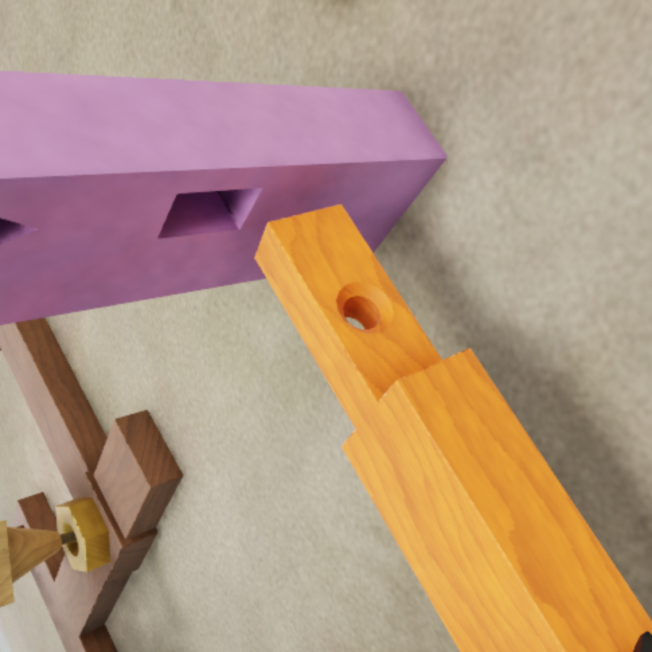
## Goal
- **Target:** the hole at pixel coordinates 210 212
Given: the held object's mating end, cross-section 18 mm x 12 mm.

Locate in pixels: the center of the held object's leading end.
(297, 230)
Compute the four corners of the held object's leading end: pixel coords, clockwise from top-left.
(266, 221), (341, 203), (324, 237), (253, 257)
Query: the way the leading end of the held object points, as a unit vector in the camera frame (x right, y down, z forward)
[-0.52, -0.81, 0.27]
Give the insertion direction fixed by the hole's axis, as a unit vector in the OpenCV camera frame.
[-0.51, -0.82, 0.28]
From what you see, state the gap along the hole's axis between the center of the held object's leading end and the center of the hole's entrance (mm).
7.1 mm
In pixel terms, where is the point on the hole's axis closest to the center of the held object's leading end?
(227, 241)
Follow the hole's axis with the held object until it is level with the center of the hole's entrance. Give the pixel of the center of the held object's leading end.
(281, 204)
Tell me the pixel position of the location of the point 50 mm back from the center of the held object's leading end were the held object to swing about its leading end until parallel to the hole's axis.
(421, 434)
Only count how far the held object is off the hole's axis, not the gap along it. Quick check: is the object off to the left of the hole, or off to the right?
It's off to the right.
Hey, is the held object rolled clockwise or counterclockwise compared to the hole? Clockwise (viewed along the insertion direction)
counterclockwise
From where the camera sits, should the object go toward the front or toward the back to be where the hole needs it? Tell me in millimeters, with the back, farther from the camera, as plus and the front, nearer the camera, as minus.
-10.4 mm
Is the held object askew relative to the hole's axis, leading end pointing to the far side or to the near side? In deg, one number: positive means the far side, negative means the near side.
0
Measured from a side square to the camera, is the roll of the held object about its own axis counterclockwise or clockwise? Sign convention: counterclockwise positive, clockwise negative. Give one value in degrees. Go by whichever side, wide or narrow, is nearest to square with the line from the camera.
-33
